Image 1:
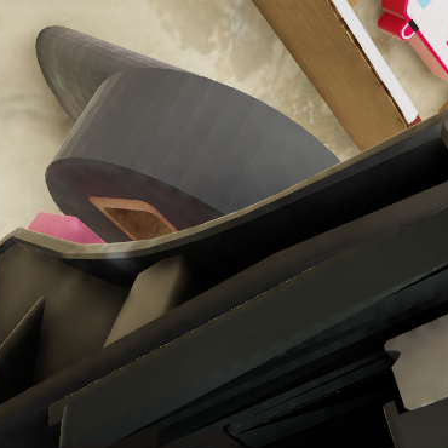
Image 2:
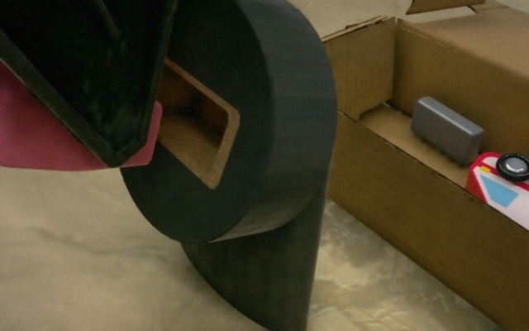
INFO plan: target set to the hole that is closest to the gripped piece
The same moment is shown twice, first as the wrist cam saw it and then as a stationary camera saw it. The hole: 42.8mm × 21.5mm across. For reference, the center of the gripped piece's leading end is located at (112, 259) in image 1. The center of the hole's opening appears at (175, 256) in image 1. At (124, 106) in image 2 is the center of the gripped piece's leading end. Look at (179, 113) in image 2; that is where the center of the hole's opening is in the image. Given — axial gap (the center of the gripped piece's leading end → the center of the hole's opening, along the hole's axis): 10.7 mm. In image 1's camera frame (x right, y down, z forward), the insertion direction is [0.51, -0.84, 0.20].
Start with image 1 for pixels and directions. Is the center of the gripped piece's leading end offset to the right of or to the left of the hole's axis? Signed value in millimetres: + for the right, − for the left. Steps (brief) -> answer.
Leading end at (112, 259), hole at (175, 256)
Gap along the axis ≈ 10.7 mm
Pushed straight in, it lands at (133, 225)
Its miss has a component of 52.5 px to the left
Scale that way ≈ 3.81 px/mm
Offset = 52.5 / 3.81 = 13.8 mm
Final answer: -13.8
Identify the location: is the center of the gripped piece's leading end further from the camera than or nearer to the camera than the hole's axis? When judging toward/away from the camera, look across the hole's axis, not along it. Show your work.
Image 1: leading end at (112, 259), hole at (175, 256)
Image 2: leading end at (124, 106), hole at (179, 113)
Let g be the gap along the axis, d the offset away from image 1's camera, and s the offset to the right in image 1
s ≈ -13.8 mm
In image 1 it looks 8.8 mm out along the axis: 0.96 g + 0.29 d + 0.01 s = 8.8
In image 2 it looks -2.1 mm across the axis (down is positive): 0.99 d - 0.16 s = -2.1
Solving: g = 10.6 mm, d = -4.4 mm
Final answer: nearer
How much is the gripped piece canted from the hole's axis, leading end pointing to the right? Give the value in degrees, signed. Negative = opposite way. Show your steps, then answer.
Leading end at (112, 259)
10 mm back along its center line: (91, 291)
If it were straight, that would be at (92, 292)
The difference has a component of 1.4 px to the left
At about 3.93 px/mm, that's 1.4 / 3.93 = 0.4 mm
Its back end leans asin(0.4 / 10) = 2° that way, so its leading end points to the right
Final answer: 2
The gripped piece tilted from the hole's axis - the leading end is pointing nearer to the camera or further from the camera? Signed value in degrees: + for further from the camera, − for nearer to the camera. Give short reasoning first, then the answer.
If it were straight, the gripped piece would be seen about 76° from end-on
It's seen about 78° from end-on
Its back end leans 78 - 76 = 2° further from the camera, so its leading end points nearer to the camera
Final answer: -2
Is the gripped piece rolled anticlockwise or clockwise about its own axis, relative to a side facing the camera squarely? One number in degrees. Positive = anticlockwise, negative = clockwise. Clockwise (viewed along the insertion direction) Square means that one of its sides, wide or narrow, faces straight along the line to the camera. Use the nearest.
-32
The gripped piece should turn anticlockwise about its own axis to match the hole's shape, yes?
no
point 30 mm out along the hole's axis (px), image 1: (119, 353)
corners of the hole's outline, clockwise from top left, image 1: (100, 206), (152, 211), (248, 304), (194, 291)
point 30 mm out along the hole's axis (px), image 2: (91, 113)
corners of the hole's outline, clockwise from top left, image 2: (152, 53), (230, 114), (208, 178), (136, 112)
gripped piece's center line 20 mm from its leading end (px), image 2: (63, 108)
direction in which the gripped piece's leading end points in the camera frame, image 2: [0.72, -0.09, 0.68]
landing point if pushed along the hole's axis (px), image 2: (152, 106)
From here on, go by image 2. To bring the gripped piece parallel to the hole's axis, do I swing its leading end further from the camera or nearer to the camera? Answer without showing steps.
further
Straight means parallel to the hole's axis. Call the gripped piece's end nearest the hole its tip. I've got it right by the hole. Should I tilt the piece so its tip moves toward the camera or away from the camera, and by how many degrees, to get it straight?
Tip away from the camera, 2°
